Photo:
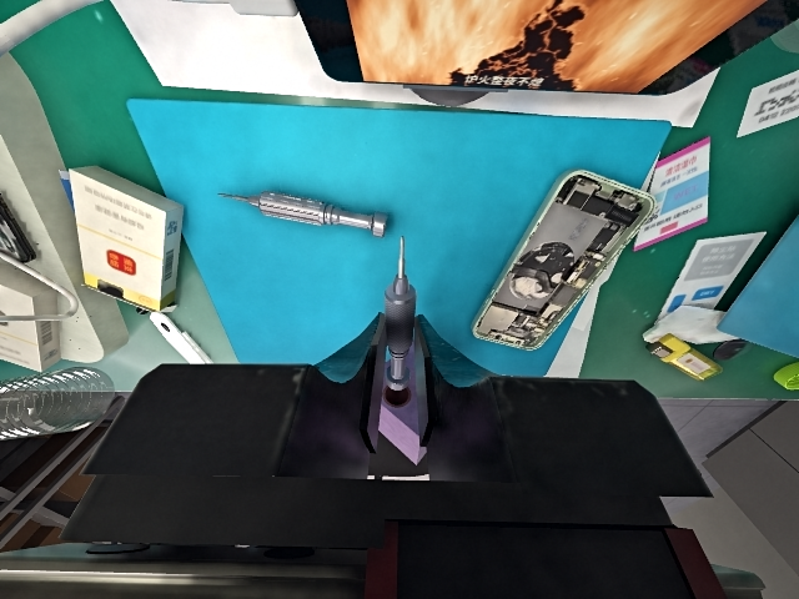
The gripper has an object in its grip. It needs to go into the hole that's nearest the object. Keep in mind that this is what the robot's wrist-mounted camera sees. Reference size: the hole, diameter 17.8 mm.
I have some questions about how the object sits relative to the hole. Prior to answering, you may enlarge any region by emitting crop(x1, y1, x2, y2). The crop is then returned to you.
crop(320, 300, 470, 450)
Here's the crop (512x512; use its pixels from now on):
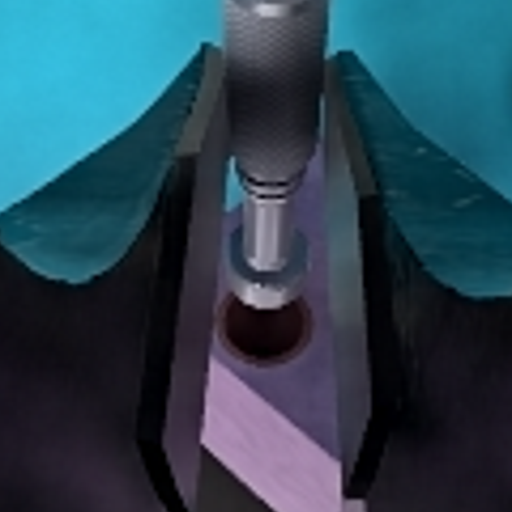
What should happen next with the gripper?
Swing the object's rear end 9° further from the camera, pivoting on its leading end. Then push it straight in.
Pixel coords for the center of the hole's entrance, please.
[264, 322]
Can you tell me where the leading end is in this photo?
[267, 271]
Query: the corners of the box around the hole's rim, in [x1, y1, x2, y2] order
[223, 288, 304, 358]
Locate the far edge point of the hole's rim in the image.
[266, 288]
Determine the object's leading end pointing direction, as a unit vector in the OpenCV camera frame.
[-0.02, 0.73, 0.68]
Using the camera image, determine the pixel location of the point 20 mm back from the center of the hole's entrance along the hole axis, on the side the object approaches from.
[267, 262]
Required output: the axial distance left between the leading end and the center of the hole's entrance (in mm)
17.4 mm
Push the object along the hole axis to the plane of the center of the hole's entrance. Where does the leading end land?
[264, 323]
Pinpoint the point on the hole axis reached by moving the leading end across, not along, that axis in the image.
[266, 270]
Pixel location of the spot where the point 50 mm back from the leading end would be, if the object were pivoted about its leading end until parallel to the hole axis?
[277, 88]
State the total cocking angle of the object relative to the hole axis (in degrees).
9°
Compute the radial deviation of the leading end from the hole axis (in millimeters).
0.3 mm
